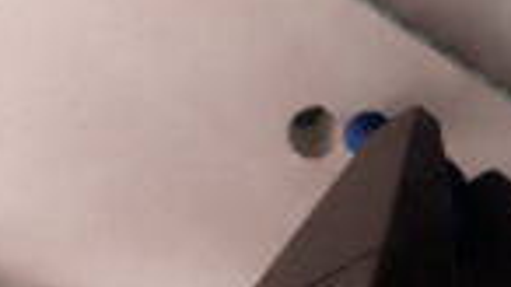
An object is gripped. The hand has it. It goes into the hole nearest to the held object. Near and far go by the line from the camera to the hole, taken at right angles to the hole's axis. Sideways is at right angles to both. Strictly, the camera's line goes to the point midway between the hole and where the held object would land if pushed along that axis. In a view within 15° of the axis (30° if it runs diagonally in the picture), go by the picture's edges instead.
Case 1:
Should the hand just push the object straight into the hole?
Not yet. Swing the object's tail end 4° left, pivoting on its leading end. Move the object 0.77 cm left and 0.40 cm closer to the camera. Then slide it straight in.
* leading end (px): (366, 133)
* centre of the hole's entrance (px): (314, 132)
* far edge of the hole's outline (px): (326, 155)
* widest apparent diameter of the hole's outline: 54 px
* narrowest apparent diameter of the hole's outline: 50 px
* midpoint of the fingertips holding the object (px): (430, 152)
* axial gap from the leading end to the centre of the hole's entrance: 0.15 cm
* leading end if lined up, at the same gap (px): (316, 136)
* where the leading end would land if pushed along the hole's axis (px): (364, 129)
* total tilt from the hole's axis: 5°
